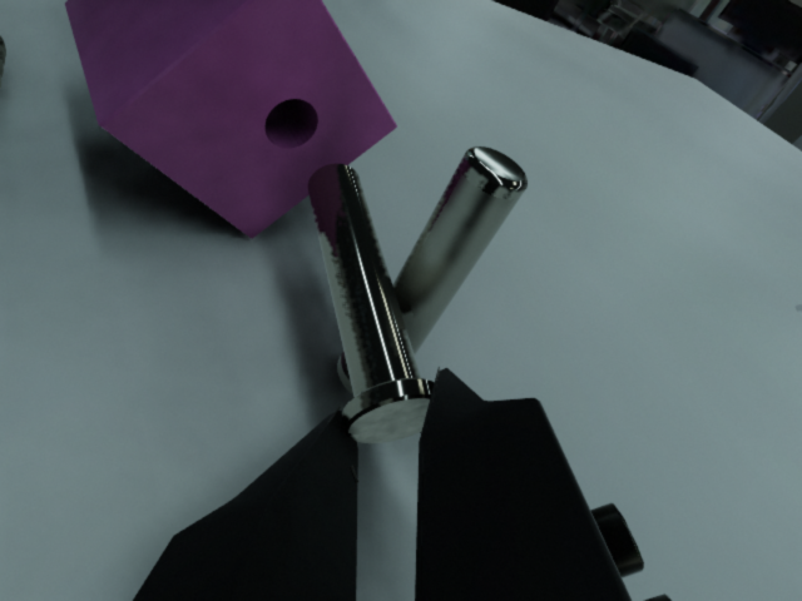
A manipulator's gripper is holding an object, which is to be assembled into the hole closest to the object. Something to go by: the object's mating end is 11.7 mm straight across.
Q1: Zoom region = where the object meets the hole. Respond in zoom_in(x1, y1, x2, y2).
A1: zoom_in(200, 50, 500, 350)
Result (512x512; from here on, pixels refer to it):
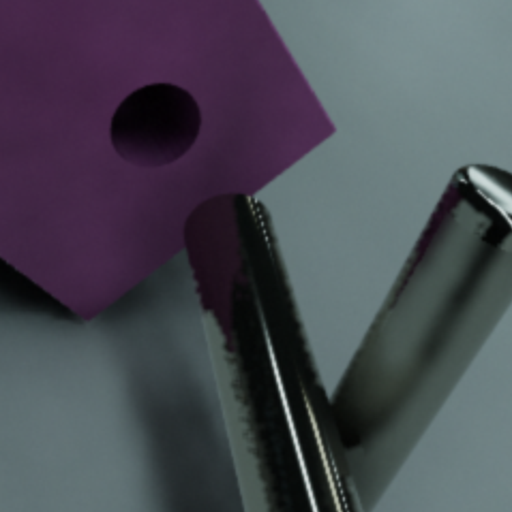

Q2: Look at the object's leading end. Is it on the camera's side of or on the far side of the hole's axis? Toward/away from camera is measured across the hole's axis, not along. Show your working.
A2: Leading end at (226, 224), hole at (156, 126)
Gap along the axis ≈ 14.0 mm
Pushed straight in, it lands at (188, 162)
Its miss has a component of 47.3 px away from the camera
Scale that way ≈ 6.13 px/mm
Offset = 47.3 / 6.13 = 7.7 mm
So: far side

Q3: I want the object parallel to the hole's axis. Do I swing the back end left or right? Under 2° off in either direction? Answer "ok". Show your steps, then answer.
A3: Leading end at (226, 224)
30 mm back along its center line: (274, 401)
If it were straight, that would be at (328, 384)
The difference has a component of 55.0 px left
At about 8.85 px/mm, that's 55.0 / 8.85 = 6.2 mm
Its back end leans asin(6.2 / 30) = 12° that way, so its leading end points right
So: right

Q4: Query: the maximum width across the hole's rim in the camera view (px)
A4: 94 px

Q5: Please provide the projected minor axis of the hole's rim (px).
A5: 80 px

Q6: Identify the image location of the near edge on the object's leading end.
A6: (208, 192)

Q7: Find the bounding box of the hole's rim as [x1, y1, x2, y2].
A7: [110, 83, 200, 167]

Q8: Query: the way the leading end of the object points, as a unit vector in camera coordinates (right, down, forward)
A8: [-0.25, -0.79, 0.56]

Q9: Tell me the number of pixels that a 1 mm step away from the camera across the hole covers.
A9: 6.5

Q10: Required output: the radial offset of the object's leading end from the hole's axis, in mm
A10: 7.8 mm
